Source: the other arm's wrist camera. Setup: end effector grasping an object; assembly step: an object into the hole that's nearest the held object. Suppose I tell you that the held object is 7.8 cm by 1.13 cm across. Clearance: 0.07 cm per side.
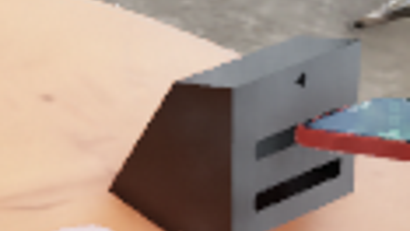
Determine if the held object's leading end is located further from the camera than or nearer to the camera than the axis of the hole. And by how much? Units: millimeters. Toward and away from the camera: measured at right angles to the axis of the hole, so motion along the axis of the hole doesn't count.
Hard to tell from this view: probably between 11 mm nearer and 4 mm further. A closer look or another angle would help.
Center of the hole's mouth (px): [300, 133]
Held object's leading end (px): [330, 119]
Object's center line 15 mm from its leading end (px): [363, 123]
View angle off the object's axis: 64°
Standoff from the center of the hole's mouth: 15 mm
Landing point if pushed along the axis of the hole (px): [300, 115]
